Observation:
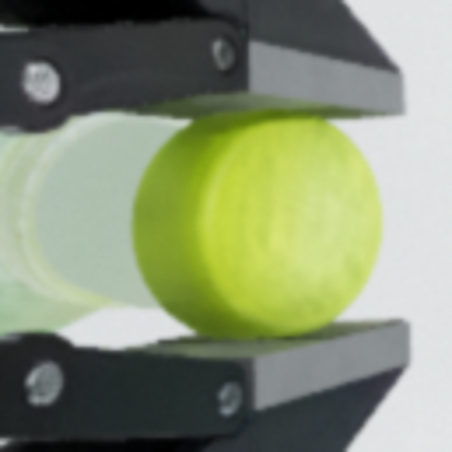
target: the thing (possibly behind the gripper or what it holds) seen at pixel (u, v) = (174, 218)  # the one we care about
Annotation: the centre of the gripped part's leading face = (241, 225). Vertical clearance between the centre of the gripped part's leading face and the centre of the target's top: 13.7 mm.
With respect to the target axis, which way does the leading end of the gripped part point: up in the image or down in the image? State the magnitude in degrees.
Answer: 13.0° down

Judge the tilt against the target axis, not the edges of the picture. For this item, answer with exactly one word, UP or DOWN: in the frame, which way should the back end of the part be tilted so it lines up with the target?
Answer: DOWN
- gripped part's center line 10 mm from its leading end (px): (293, 221)
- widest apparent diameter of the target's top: 193 px
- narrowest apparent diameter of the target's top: 164 px
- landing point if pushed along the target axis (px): (177, 207)
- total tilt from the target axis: 13.3°
